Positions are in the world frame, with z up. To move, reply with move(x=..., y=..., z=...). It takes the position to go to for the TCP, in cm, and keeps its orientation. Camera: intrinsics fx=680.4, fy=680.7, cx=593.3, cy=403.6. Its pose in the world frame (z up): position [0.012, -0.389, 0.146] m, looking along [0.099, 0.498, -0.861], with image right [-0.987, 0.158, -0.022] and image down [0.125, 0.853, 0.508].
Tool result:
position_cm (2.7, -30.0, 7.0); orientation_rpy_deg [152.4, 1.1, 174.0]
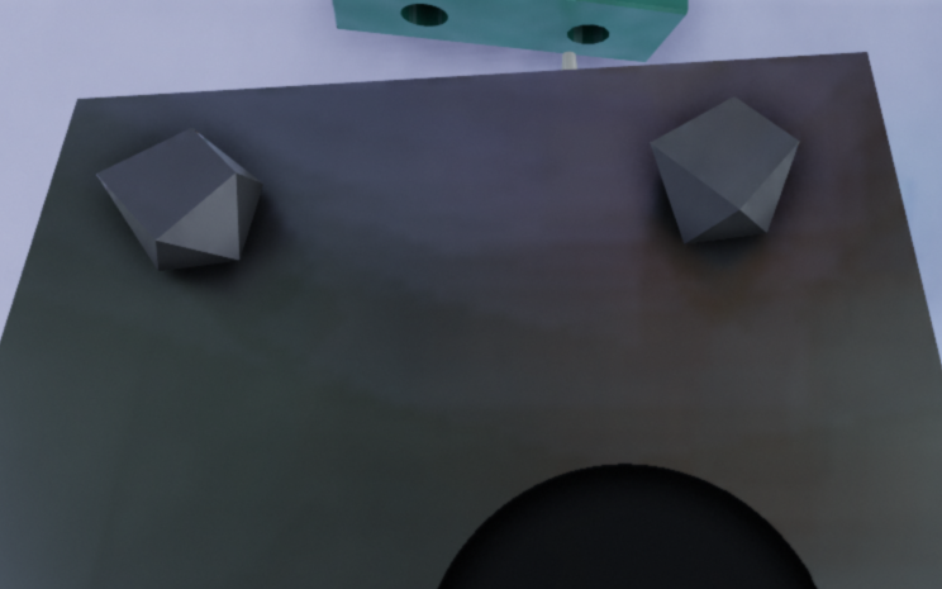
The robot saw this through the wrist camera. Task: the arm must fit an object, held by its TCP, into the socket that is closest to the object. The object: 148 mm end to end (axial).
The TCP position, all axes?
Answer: (2.7, -30.0, 7.0)
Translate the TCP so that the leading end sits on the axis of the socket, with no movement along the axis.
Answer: move(x=2.4, y=-30.0, z=7.0)
